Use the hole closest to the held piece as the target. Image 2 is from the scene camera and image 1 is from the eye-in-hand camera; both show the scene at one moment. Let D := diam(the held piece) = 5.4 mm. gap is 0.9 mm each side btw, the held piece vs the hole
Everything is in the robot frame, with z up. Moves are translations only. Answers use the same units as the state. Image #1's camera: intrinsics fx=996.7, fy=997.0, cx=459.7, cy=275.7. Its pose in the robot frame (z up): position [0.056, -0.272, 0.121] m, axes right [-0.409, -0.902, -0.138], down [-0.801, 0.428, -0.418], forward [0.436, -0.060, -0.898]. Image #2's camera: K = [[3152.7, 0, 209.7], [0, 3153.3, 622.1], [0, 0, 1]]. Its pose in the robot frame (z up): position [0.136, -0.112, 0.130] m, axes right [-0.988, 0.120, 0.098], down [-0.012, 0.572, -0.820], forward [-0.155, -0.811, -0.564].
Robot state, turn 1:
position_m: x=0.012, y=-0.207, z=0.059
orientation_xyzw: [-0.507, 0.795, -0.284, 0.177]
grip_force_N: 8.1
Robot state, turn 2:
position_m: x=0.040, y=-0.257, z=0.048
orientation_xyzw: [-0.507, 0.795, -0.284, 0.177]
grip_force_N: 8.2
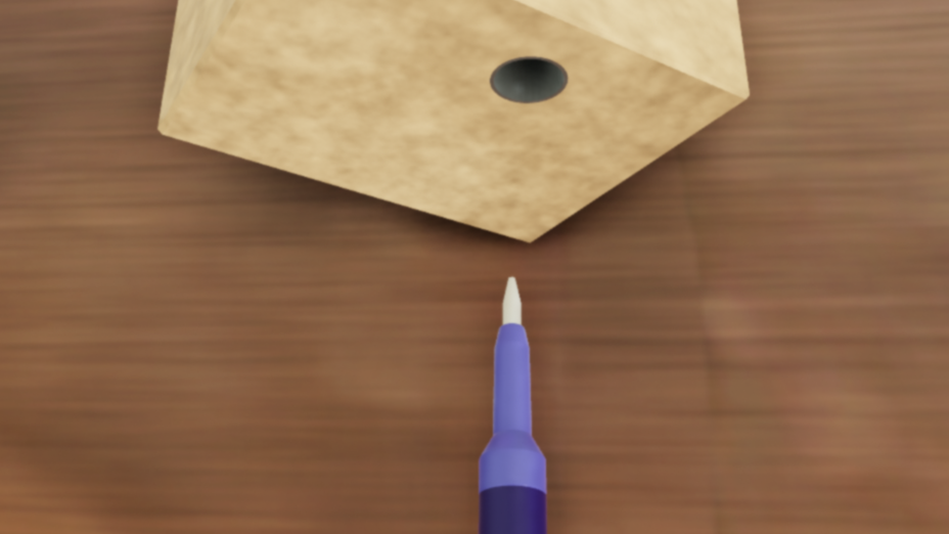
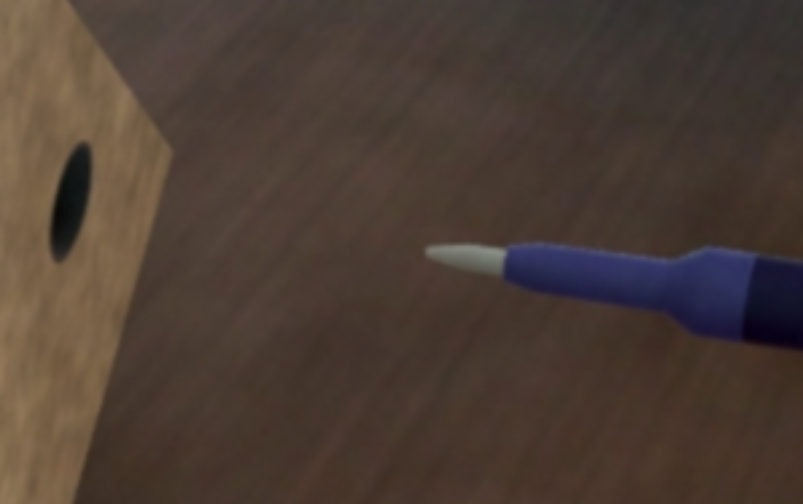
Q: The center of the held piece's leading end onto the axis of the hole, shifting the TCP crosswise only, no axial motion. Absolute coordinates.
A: x=0.039, y=-0.259, z=0.045

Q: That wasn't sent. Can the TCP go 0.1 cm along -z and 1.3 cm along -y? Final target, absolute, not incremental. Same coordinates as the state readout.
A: x=0.040, y=-0.270, z=0.047

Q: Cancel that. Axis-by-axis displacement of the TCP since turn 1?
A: x=0.028, y=-0.050, z=-0.011
